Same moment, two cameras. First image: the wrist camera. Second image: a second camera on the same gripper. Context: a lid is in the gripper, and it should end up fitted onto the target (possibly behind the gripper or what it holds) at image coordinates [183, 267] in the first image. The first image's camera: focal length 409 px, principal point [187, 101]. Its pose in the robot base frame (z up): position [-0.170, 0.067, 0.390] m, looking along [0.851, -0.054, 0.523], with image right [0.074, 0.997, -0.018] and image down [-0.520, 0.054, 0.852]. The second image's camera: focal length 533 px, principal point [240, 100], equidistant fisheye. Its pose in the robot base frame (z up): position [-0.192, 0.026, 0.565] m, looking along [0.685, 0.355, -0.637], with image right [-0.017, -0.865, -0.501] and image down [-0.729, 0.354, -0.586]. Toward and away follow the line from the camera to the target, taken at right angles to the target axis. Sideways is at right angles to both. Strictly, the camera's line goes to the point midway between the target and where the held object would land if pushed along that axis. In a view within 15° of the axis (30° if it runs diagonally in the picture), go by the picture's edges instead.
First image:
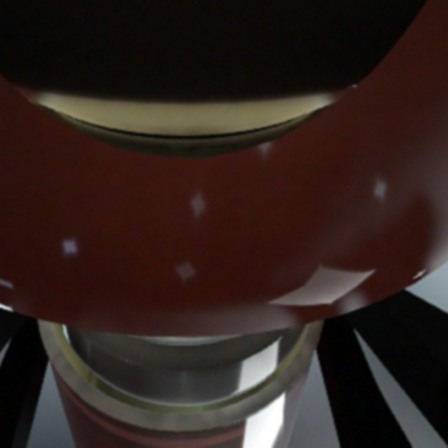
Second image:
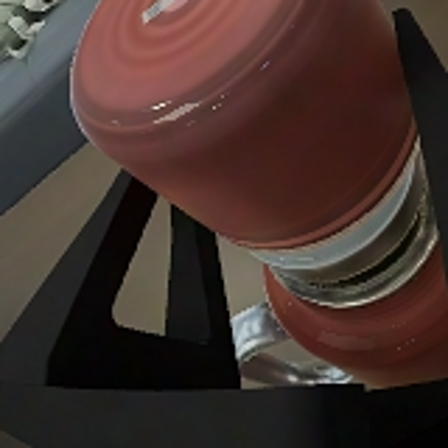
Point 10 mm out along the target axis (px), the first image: [182, 296]
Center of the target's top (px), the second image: [311, 168]
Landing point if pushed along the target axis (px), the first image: [182, 243]
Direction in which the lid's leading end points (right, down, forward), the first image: [0.01, -0.89, -0.46]
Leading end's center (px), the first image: [181, 267]
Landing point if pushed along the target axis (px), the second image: [312, 147]
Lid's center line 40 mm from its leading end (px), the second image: [205, 25]
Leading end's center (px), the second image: [297, 128]
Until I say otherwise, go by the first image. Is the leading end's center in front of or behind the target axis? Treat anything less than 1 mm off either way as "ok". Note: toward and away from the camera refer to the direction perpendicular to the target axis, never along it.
Behind
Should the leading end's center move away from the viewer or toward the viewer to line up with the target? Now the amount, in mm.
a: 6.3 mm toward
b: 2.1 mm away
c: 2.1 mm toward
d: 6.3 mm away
a
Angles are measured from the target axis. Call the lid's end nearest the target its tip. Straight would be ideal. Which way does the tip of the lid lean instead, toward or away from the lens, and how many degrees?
Away from the lens, 4°
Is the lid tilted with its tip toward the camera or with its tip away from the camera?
It's tilted 4° with its tip away from the camera.
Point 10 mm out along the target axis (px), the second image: [294, 147]
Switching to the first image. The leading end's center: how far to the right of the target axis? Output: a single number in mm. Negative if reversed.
-0.4
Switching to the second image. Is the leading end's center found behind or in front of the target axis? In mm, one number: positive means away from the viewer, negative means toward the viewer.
5.3
